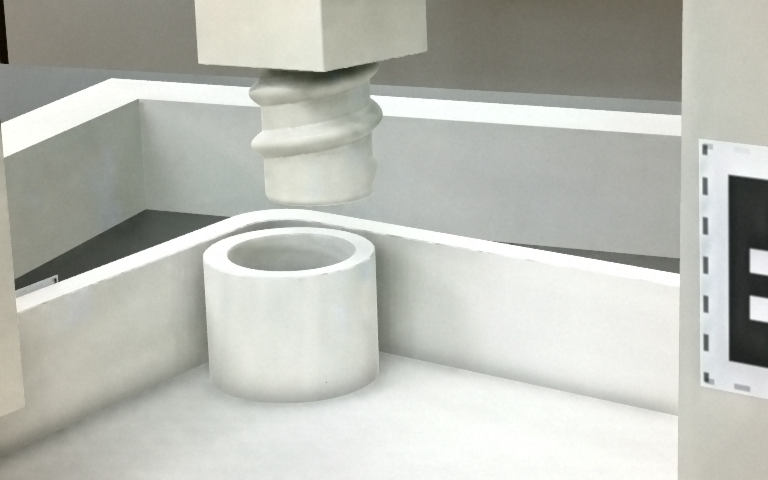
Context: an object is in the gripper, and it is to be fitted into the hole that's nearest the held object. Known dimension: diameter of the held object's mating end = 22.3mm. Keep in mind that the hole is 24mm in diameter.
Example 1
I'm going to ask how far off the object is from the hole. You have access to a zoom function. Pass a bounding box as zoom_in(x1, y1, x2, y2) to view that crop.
zoom_in(80, 0, 500, 420)
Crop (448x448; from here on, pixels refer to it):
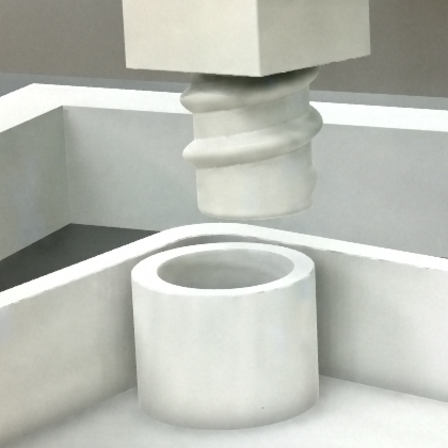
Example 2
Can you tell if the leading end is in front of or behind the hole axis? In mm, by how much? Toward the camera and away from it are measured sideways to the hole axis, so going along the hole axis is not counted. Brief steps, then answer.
Leading end at (256, 209), hole at (224, 268)
Gap along the axis ≈ 12.6 mm
Pushed straight in, it lands at (258, 279)
Its miss has a component of 12.1 px toward the viewer
Scale that way ≈ 1.66 px/mm
Offset = 12.1 / 1.66 = 7.3 mm
Answer: in front, 7.3 mm
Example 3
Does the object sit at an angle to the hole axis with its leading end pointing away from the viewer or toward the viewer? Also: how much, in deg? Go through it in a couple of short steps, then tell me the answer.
If it were straight, the object would be seen about 75° from end-on
It's seen about 79° from end-on
Its top leans 79 - 75 = 4° away from the viewer, so its leading end points toward the viewer
Answer: toward, 4 deg
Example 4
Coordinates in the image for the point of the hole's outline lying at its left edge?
(155, 271)
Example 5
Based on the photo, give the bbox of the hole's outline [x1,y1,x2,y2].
[157, 249, 292, 289]
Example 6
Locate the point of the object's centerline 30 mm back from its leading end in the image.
(247, 37)
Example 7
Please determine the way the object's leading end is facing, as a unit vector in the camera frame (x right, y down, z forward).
[0.04, 0.98, 0.21]
